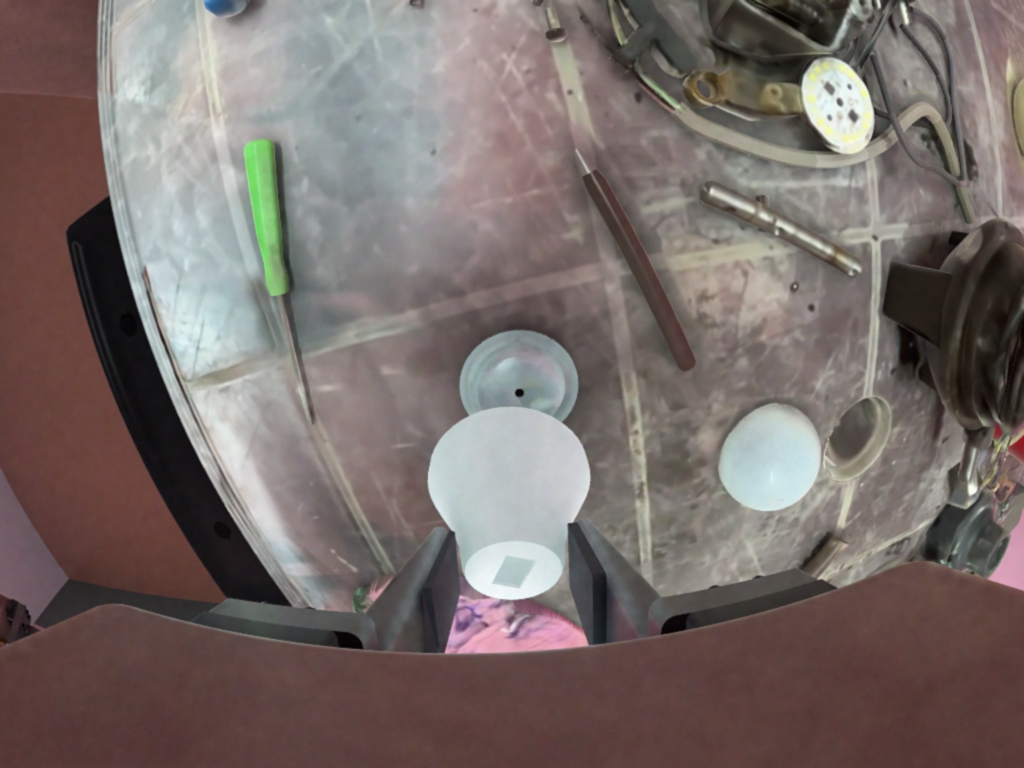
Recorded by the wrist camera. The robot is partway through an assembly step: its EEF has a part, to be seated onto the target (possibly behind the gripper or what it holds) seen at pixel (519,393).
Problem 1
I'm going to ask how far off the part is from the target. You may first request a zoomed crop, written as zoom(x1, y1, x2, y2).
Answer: zoom(310, 280, 630, 600)
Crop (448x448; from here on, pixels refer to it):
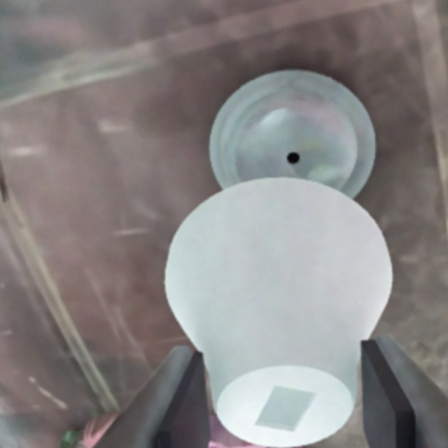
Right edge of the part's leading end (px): (386, 262)
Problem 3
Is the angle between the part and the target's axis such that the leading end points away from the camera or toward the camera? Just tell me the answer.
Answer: Toward
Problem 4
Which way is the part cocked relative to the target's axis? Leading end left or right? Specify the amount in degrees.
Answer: 1 degree left
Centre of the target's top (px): (293, 158)
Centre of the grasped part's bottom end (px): (278, 269)
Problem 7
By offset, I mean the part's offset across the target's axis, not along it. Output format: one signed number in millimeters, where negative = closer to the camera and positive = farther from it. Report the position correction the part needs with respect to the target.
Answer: -18.0
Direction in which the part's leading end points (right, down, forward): [-0.04, -0.46, 0.89]
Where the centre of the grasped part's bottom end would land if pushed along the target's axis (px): (277, 212)
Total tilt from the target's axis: 5 degrees
